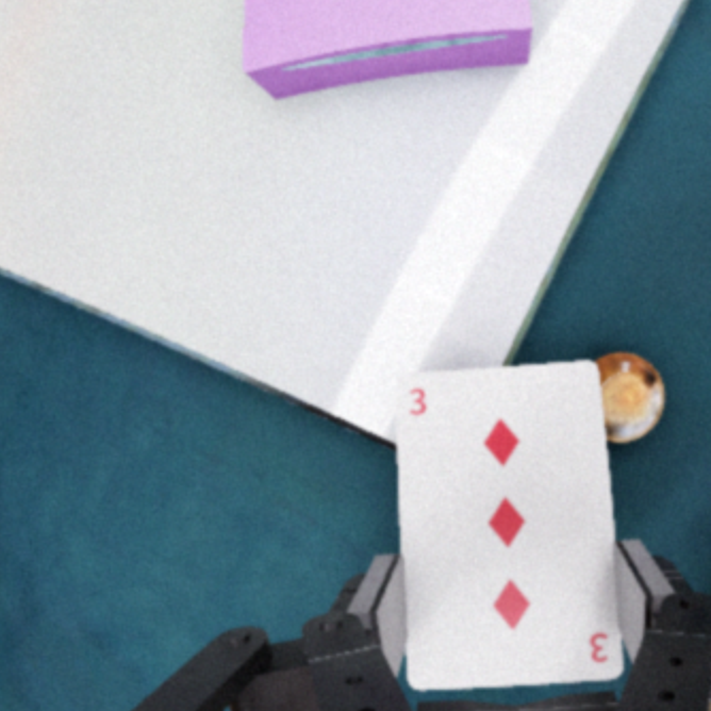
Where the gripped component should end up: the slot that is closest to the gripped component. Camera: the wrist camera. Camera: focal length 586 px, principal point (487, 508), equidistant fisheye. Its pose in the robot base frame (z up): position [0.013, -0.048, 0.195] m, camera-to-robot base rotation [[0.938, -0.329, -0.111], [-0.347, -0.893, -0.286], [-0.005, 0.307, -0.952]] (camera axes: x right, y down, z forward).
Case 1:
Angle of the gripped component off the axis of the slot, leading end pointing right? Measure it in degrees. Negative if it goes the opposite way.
2

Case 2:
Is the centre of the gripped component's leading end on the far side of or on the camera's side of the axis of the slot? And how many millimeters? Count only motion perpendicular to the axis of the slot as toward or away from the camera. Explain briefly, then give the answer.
Leading end at (496, 366), slot at (392, 50)
Gap along the axis ≈ 100.4 mm
Pushed straight in, it lands at (468, 38)
Its miss has a component of 5.8 px towards the camera
Scale that way ≈ 1.45 px/mm
Offset = 5.8 / 1.45 = 4.0 mm
=> 4.0 mm to the camera's side

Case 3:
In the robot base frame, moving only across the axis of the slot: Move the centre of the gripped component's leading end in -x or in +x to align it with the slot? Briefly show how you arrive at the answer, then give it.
Move right ≈ -22.3 mm, along [0.96, -0.27, -0.06]
Move away from the camera ≈ 4.0 mm, along [-0.06, 0.02, -1.00]
x: -22.3 × 0.96 + 4.0 × -0.06 = -21.6 mm
=> -x

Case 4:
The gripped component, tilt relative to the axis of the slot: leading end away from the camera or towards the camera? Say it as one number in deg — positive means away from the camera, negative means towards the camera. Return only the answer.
26

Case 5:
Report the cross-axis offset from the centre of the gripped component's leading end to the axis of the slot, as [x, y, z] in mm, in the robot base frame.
[-21.6, 6.1, -2.6]

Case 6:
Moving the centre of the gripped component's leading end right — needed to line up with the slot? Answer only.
No

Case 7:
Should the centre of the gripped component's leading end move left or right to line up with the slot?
Left

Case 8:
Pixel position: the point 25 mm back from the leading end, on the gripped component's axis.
(501, 452)

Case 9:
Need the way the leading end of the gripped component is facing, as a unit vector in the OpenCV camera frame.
[-0.06, -0.99, 0.14]

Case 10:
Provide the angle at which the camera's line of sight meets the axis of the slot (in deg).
62

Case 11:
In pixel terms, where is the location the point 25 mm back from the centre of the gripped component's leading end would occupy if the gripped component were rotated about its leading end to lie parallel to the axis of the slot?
(502, 452)
